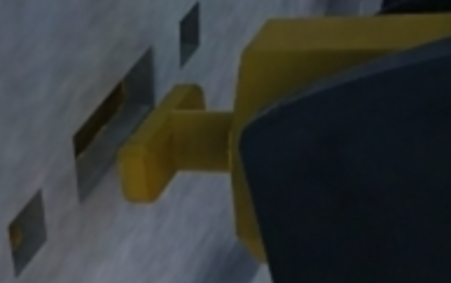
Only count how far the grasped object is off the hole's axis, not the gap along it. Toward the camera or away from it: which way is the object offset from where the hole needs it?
Toward
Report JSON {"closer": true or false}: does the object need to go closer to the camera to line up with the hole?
{"closer": false}
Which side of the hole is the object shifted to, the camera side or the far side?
The camera side, 2 mm.
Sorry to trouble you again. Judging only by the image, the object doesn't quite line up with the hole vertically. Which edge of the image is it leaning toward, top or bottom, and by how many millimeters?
Bottom, 1 mm
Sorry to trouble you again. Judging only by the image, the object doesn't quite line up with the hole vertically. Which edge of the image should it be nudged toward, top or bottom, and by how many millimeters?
Top, 1 mm
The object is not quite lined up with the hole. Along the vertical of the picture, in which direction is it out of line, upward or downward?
Downward
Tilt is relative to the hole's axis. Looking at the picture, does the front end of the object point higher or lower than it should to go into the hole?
lower
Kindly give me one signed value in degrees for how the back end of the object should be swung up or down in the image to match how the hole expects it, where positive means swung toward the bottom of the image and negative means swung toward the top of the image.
+10°
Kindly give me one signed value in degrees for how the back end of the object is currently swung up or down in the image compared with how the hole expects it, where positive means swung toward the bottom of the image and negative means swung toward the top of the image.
-10°
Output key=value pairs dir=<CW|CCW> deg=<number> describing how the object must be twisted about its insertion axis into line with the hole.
dir=CCW deg=8
